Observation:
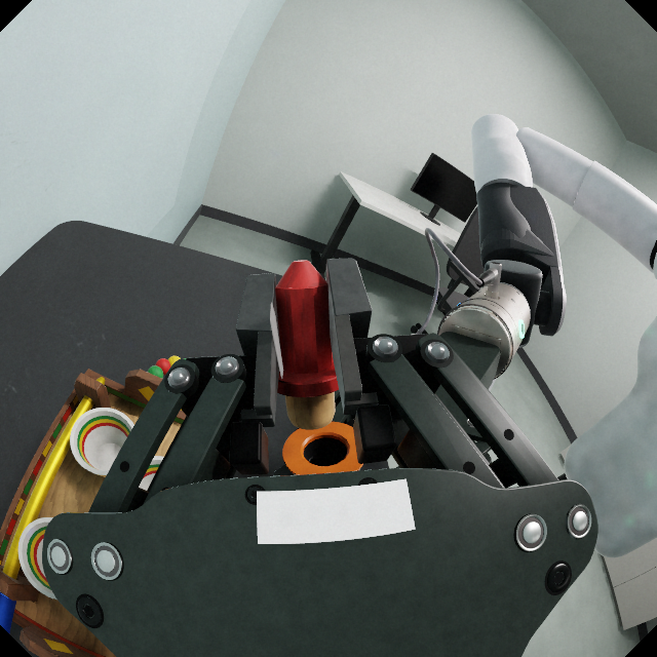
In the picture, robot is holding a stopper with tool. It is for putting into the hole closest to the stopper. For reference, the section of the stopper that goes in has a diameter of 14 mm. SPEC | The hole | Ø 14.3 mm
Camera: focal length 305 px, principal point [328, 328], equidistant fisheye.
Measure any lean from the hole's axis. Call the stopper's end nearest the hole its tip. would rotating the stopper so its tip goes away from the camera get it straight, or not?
yes
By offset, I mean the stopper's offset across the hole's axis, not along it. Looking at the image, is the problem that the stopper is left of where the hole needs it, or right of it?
It's left of it.
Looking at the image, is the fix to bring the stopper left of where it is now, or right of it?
The fix is to bring it right.
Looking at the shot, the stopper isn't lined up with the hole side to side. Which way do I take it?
Right
